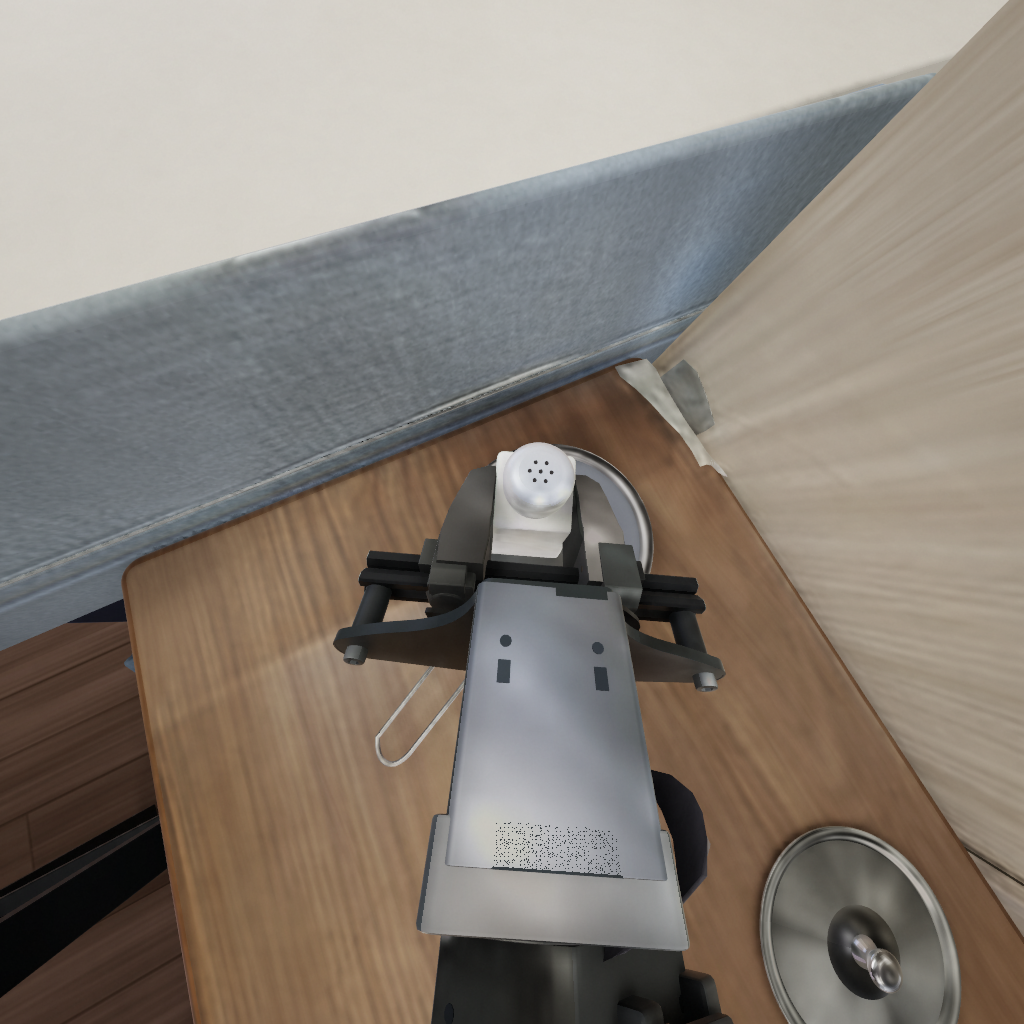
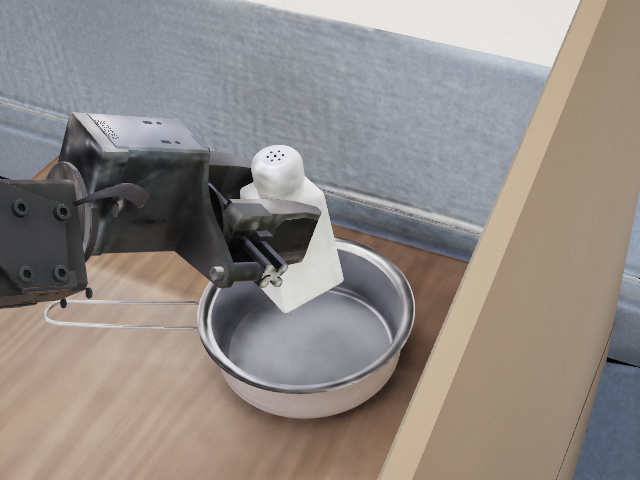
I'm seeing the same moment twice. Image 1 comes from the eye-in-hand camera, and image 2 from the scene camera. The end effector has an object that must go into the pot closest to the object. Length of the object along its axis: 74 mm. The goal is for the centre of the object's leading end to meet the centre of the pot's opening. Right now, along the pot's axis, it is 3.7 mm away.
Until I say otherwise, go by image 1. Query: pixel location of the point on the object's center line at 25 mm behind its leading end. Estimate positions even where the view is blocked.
(528, 510)
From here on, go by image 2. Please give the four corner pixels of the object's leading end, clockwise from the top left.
(247, 275), (306, 244), (345, 282), (285, 316)
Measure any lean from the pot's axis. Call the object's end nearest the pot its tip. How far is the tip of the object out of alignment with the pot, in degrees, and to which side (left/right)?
3 degrees, right
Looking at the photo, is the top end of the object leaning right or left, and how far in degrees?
Left, 3°
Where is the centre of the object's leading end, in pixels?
(296, 278)
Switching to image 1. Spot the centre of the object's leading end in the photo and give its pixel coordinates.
(525, 521)
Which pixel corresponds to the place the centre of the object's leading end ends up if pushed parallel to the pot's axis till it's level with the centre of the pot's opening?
(524, 523)
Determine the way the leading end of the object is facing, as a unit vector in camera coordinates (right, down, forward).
[-0.02, 0.23, 0.97]
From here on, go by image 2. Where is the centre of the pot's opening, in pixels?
(305, 306)
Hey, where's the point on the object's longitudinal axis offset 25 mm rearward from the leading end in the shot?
(289, 240)
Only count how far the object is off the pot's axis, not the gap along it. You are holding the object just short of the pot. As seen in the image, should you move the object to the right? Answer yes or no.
Yes
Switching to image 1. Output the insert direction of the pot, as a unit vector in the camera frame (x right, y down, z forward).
[-0.04, 0.27, 0.96]
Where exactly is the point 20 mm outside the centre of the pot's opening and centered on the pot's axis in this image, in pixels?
(561, 525)
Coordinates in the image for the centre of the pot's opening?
(554, 535)
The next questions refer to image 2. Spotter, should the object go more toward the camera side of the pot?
Yes
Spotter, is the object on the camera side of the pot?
No
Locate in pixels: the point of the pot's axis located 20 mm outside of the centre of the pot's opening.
(302, 276)
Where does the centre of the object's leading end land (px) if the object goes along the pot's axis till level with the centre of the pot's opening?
(296, 284)
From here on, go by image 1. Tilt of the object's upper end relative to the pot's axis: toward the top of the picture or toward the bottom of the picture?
Down
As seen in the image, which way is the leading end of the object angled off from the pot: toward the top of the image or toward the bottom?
top
